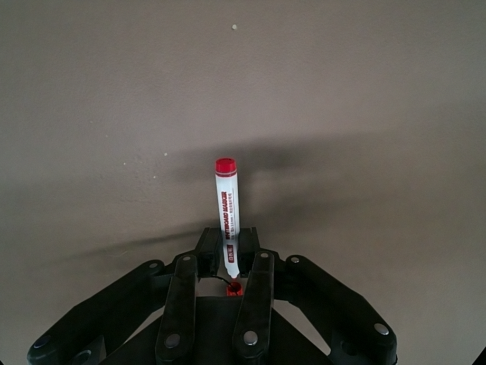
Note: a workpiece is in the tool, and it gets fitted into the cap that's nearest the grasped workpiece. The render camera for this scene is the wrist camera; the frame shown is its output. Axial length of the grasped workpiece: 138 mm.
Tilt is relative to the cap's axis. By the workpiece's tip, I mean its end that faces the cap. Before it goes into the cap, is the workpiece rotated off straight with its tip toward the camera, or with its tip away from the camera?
It's rotated with its tip away from the camera.
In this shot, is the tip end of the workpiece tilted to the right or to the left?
It's tilted to the right.
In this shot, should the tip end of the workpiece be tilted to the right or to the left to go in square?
It should be tilted to the left.
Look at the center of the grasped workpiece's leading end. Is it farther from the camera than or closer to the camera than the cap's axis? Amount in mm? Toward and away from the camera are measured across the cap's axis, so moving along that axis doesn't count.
closer, 2 mm
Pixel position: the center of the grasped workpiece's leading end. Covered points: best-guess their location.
[234, 278]
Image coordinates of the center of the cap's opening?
[234, 287]
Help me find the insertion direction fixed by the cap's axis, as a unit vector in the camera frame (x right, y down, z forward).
[0.02, 0.98, 0.22]
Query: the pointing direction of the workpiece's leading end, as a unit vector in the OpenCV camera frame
[0.03, 0.88, 0.47]
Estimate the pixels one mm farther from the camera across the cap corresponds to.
0.7
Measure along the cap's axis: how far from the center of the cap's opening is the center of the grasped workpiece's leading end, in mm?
12 mm
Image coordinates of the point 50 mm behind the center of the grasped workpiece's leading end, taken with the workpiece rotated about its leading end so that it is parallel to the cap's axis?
[232, 237]
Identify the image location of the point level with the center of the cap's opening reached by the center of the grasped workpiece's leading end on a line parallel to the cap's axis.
[234, 288]
